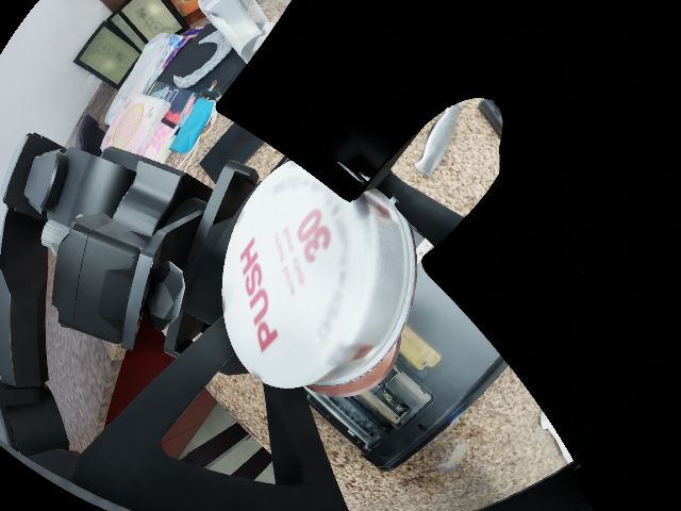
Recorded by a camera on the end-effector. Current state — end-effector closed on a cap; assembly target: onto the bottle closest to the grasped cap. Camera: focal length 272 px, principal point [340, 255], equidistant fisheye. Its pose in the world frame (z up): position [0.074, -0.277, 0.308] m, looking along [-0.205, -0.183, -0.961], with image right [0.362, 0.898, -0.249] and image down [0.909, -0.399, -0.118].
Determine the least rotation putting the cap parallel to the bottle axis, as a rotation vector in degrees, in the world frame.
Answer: [-22, 16, 0]
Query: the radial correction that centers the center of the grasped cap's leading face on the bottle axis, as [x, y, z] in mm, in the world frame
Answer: [18.5, -10.6, 0.0]
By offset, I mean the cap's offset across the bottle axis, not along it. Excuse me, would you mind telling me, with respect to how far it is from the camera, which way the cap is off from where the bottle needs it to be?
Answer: Too near the camera
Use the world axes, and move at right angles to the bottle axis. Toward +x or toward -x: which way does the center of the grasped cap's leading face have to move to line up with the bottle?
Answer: +x
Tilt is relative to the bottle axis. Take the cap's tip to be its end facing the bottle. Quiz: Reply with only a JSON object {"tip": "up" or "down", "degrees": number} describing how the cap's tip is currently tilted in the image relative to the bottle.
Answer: {"tip": "down", "degrees": 12.4}
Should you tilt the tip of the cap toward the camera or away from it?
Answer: away
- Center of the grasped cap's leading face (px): [315, 275]
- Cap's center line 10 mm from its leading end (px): [286, 268]
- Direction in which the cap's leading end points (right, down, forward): [0.65, 0.20, 0.73]
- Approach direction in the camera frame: [0.25, 0.12, 0.96]
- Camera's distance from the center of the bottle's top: 10.2 cm
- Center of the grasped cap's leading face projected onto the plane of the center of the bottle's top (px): [341, 278]
